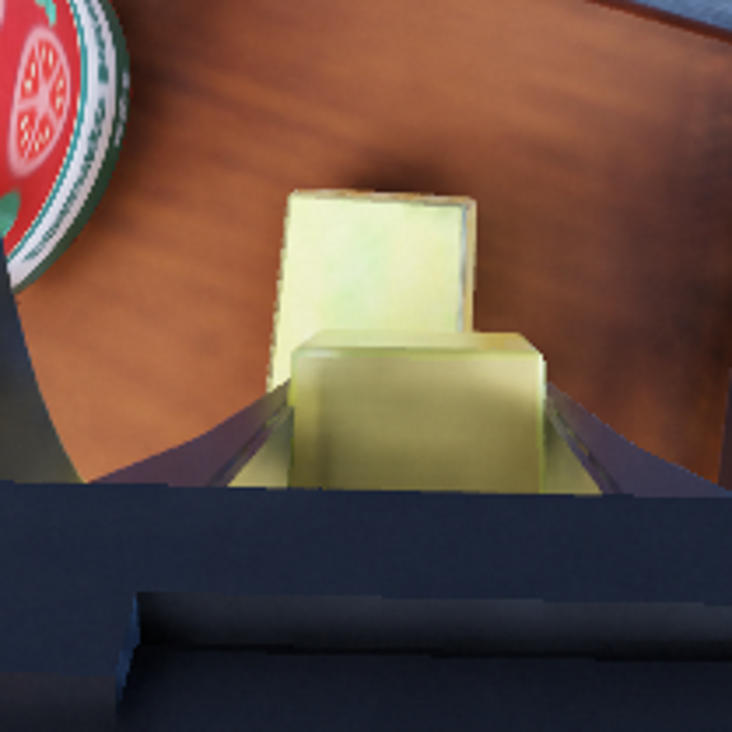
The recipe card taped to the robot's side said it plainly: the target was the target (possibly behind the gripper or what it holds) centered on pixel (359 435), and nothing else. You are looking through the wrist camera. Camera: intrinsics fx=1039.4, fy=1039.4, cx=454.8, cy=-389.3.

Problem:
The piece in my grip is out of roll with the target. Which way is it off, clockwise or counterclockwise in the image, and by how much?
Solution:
Counterclockwise, by 3°.
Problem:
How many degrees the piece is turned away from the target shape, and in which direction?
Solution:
3° counterclockwise
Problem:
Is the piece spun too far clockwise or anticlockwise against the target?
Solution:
anticlockwise
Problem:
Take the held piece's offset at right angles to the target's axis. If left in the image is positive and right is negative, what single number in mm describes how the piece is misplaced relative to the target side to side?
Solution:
-10.3 mm
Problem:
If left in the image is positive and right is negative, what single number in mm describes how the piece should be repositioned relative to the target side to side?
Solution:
+10.3 mm
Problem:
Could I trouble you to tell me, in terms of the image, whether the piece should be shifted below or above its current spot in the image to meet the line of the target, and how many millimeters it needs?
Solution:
Above, 0.8 mm
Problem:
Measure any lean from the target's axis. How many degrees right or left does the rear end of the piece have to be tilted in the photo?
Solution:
5° left.
